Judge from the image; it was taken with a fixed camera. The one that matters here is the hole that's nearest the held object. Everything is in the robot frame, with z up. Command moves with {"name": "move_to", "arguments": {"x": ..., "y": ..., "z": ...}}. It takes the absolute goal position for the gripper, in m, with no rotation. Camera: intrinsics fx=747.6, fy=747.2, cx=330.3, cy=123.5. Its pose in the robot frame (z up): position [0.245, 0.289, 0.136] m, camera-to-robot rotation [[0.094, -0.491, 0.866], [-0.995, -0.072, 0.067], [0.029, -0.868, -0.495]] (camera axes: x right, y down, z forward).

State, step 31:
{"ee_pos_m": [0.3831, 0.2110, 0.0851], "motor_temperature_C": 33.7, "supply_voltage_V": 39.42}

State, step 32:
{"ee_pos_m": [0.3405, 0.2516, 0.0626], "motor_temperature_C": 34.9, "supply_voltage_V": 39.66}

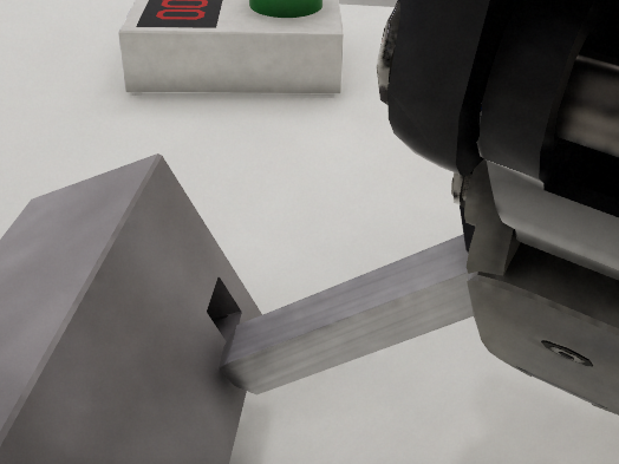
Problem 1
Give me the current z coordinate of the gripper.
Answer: 0.0626 m
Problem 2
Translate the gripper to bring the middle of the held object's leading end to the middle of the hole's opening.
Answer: {"name": "move_to", "arguments": {"x": 0.3497, "y": 0.2541, "z": 0.0666}}
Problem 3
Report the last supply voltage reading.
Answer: 39.66 V
